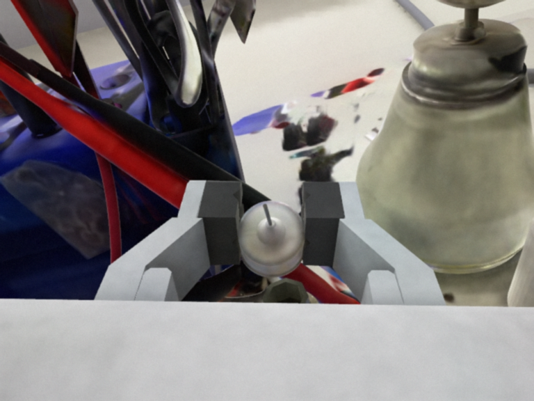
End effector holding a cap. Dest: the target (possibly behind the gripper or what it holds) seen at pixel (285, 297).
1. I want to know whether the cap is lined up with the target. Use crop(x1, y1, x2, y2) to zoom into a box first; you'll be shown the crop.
crop(140, 110, 400, 370)
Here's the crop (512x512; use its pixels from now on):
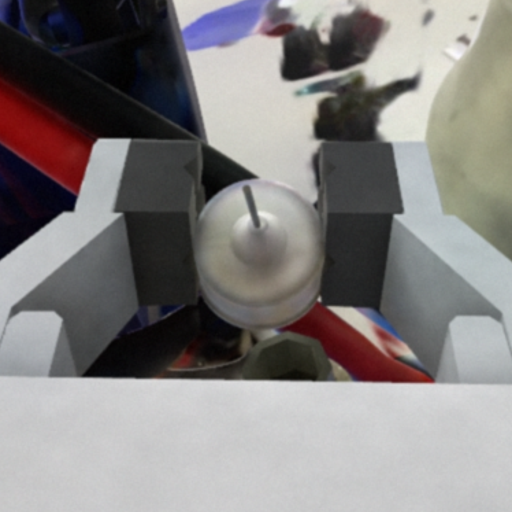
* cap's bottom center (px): [260, 263]
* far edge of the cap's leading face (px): [245, 201]
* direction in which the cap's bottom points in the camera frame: [0.03, 0.35, 0.94]
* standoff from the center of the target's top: 14.0 mm
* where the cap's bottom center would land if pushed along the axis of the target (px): [276, 321]
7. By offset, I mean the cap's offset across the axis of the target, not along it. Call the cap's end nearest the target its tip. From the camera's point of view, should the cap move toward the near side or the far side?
Toward the near side.
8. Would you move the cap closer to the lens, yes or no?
Yes
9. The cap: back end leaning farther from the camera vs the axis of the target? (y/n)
no
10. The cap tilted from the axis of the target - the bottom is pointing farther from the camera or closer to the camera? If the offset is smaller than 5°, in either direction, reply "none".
farther
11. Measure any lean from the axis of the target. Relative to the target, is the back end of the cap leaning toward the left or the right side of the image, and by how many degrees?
Toward the right side, 2 degrees
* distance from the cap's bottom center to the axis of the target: 9.0 mm
